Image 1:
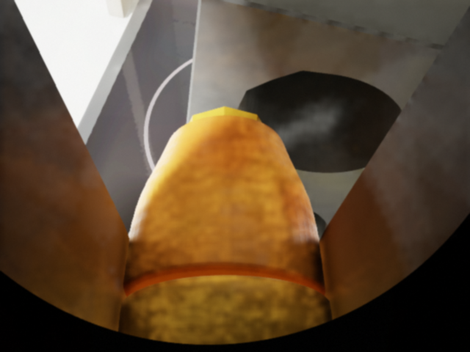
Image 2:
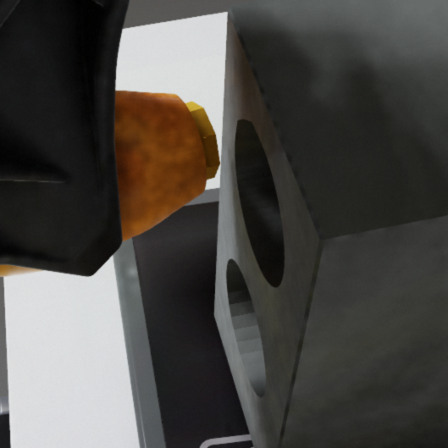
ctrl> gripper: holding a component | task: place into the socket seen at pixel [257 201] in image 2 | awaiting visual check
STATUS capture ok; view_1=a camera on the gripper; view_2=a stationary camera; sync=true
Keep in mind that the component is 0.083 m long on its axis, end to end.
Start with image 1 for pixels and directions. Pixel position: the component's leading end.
[225, 133]

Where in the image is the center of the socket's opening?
[317, 128]

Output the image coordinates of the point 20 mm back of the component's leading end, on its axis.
[224, 214]

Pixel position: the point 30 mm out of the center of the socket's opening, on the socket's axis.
[305, 250]

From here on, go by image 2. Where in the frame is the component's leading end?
[204, 139]

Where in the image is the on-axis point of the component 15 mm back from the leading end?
[144, 155]

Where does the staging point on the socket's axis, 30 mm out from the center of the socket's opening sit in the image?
[125, 228]

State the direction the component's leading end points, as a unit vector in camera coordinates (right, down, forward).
[0.96, -0.27, 0.09]

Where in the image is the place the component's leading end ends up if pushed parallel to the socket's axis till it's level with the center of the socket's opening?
[233, 133]

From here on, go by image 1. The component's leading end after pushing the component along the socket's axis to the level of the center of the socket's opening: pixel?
[231, 108]

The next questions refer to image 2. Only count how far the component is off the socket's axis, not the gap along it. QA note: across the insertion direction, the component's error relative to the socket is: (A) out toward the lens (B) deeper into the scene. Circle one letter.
B

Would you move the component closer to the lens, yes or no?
Yes

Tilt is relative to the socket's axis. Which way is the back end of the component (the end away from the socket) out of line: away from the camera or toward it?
Toward it

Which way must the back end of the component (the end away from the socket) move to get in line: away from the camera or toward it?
Away from the camera

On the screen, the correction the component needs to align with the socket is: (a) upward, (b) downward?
(b) downward

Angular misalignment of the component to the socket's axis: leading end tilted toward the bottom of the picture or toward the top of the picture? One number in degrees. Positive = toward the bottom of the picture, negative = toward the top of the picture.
-4

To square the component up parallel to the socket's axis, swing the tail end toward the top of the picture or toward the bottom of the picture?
up
